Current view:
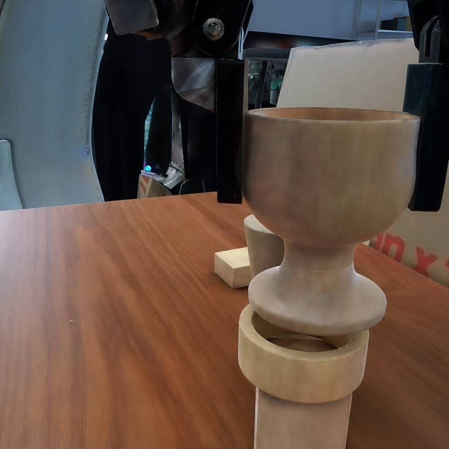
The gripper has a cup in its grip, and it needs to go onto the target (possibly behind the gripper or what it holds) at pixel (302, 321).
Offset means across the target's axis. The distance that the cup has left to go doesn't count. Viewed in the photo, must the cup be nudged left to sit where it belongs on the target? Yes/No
Yes
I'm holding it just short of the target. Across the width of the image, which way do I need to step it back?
To the left.
